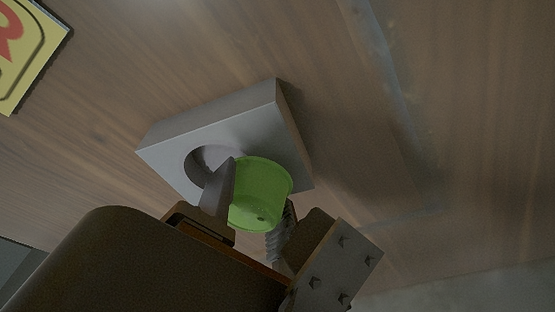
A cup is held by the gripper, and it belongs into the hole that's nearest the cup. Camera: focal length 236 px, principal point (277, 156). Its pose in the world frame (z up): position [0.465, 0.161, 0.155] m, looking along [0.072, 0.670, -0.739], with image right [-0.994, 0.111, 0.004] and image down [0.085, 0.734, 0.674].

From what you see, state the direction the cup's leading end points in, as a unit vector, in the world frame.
[-0.18, -0.04, -0.98]

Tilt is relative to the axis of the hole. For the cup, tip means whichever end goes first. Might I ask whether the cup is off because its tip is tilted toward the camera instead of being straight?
Yes

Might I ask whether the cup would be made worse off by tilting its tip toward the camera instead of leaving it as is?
Yes

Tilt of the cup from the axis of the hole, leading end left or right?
right

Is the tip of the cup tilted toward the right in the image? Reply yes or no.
yes

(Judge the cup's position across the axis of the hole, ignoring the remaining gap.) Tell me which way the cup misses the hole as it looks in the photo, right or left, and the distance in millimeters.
Right, 28 millimeters

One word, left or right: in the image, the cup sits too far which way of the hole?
right
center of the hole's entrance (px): (220, 171)
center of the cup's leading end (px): (258, 179)
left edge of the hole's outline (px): (183, 166)
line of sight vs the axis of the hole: 48°
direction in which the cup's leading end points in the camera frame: [0.17, -0.71, 0.68]
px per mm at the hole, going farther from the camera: 0.9
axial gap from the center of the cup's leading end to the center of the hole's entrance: 8 mm
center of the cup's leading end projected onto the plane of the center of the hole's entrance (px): (258, 172)
